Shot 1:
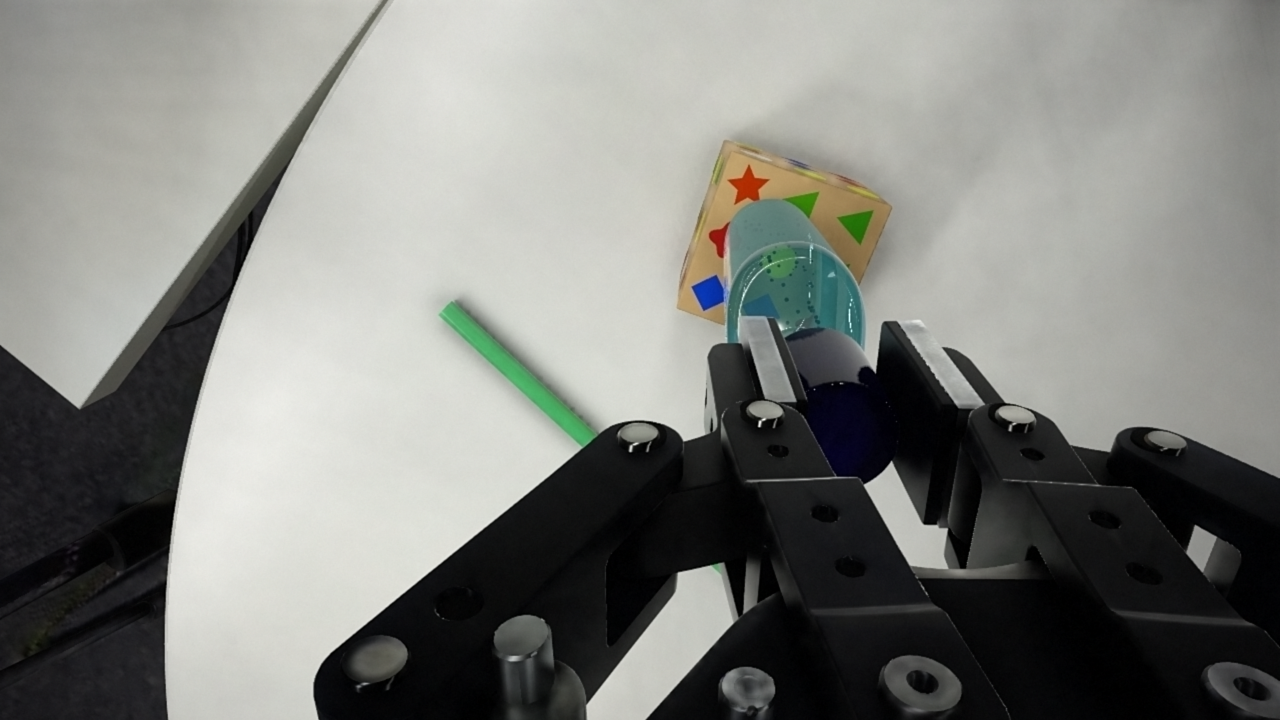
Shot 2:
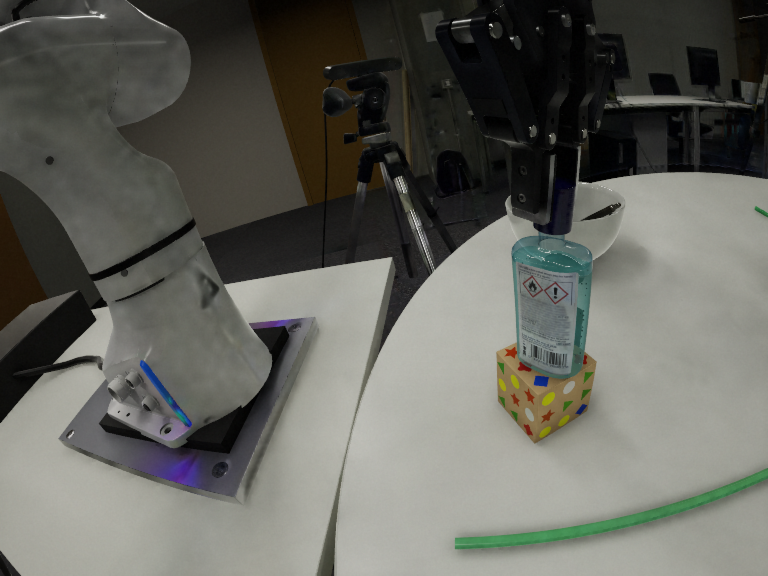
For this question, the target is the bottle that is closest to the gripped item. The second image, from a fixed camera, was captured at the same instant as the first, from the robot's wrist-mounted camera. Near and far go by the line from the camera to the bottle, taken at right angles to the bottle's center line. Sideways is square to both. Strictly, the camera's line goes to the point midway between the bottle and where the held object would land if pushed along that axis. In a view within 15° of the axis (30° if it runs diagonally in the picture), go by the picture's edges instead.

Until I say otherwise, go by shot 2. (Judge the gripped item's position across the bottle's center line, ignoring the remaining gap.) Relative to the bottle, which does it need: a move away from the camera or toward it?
toward
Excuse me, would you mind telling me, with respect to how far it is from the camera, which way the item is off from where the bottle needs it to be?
Too far from the camera
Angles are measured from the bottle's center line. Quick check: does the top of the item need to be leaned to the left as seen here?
Yes.
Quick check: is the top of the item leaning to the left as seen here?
No.
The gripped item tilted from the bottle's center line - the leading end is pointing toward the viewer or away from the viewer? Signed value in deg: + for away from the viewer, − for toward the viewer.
1
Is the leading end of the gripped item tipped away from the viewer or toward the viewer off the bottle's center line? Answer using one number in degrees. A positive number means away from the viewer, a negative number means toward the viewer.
1
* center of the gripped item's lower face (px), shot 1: [814, 376]
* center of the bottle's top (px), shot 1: [800, 364]
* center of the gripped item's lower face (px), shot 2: [552, 226]
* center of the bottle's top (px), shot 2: [552, 243]
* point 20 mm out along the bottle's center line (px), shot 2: [550, 210]
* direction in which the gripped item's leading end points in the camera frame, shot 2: [0.13, 0.83, 0.54]
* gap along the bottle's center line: 9.4 mm
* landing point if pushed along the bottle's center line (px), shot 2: [553, 242]
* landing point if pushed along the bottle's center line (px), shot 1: [809, 362]
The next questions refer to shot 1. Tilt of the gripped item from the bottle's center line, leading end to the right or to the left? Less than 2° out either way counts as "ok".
ok
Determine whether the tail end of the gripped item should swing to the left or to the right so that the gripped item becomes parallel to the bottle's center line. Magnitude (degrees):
1° left
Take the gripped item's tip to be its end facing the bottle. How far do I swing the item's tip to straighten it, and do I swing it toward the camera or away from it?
7°, away from the camera
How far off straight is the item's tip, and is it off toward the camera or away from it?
7°, toward the camera
